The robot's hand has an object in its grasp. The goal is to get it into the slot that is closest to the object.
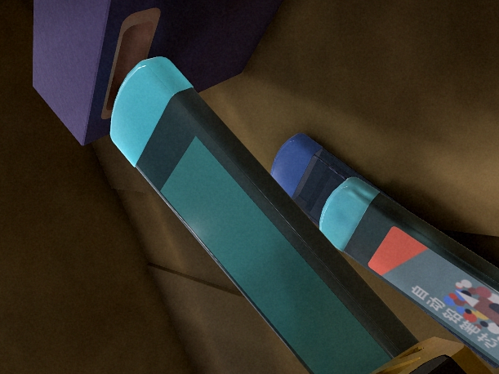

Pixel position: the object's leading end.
[126, 89]
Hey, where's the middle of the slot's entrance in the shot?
[128, 69]
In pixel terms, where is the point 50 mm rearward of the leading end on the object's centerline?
[252, 234]
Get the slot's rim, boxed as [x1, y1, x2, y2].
[104, 19, 155, 112]
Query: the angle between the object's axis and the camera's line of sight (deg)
64°
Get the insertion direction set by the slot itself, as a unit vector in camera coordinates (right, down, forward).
[-0.65, -0.75, 0.12]
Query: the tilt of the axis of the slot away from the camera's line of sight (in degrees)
62°
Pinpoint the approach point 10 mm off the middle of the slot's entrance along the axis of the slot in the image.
[151, 96]
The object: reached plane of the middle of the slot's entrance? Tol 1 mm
No
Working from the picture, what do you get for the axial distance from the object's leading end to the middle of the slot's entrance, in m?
0.0052 m
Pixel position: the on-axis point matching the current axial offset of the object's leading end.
[140, 83]
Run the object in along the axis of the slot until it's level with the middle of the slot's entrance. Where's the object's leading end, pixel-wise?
[114, 75]
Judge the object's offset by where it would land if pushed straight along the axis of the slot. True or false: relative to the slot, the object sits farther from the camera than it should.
False
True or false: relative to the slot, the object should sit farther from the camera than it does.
True
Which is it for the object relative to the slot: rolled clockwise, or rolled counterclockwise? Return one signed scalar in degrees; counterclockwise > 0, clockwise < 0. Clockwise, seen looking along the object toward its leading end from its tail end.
-7
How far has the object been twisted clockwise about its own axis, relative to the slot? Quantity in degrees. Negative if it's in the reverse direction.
7
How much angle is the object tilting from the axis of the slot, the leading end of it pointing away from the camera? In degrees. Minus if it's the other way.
0
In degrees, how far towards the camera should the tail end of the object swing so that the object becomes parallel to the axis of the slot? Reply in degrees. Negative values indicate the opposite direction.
0
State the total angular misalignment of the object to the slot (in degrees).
0°
